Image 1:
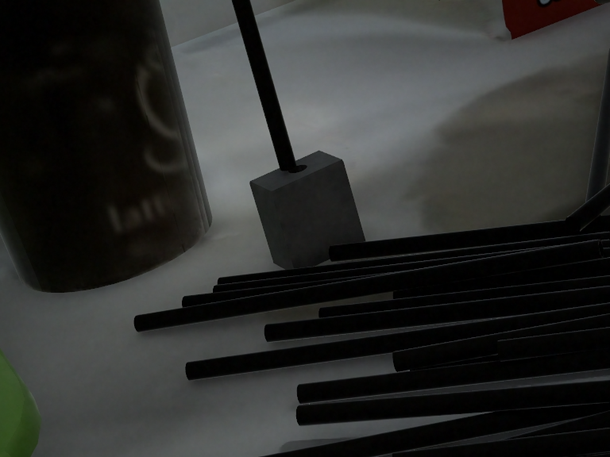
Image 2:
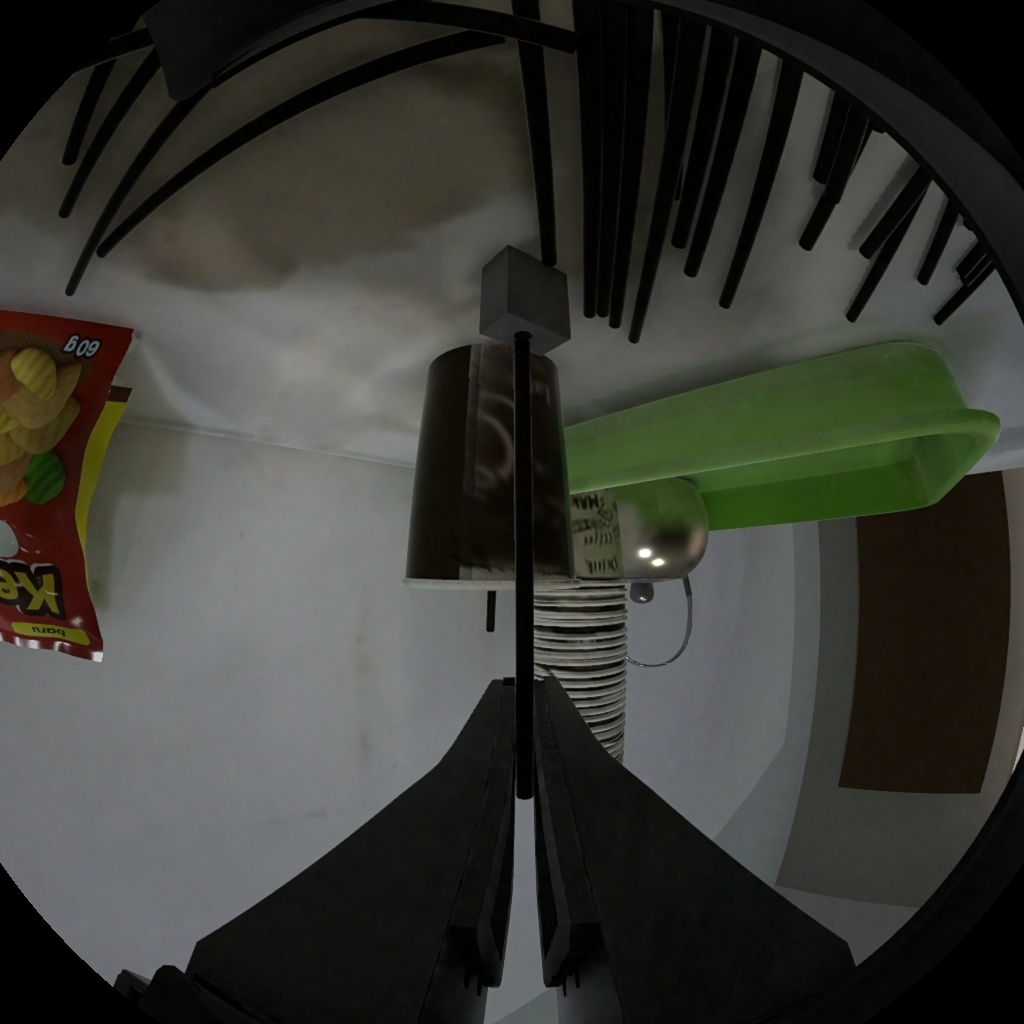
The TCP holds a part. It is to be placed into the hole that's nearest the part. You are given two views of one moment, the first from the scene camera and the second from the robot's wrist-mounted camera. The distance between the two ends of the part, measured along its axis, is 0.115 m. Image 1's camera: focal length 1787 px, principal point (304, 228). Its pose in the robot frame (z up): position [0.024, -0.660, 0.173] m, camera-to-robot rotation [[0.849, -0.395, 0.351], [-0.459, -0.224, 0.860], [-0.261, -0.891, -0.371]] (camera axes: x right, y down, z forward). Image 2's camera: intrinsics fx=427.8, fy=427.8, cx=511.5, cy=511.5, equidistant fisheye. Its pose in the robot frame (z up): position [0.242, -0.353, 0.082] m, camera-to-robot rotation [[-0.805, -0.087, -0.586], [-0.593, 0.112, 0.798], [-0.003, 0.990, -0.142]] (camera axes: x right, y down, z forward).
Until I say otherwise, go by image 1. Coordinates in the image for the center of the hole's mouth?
(297, 169)
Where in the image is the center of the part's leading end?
(288, 167)
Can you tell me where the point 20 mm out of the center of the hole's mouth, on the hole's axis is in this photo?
(276, 94)
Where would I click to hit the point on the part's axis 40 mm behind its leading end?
(245, 16)
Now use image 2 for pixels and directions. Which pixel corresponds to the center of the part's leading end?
(521, 342)
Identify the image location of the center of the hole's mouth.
(522, 335)
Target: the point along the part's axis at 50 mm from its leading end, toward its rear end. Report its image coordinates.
(524, 533)
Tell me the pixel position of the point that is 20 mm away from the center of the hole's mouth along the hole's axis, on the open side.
(523, 406)
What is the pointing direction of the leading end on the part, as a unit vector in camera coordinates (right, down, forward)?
[-0.01, -0.99, 0.15]
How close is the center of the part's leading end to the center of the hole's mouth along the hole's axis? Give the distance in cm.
0.05 cm
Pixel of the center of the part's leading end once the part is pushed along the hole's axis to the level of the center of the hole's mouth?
(521, 340)
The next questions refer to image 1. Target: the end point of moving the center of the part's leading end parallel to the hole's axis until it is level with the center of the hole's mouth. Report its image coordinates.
(289, 169)
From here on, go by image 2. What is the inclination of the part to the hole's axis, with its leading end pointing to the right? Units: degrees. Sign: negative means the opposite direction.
-1
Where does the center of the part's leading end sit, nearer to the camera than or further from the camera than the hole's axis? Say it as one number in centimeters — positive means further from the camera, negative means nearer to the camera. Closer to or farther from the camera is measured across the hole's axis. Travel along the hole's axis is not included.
0.26
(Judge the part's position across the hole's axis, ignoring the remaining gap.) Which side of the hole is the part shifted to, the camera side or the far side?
The far side, 2.6 mm.
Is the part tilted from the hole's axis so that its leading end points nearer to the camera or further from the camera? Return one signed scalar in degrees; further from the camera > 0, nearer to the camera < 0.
1
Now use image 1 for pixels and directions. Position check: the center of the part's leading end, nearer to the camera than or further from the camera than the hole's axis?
further
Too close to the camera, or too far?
Too far.
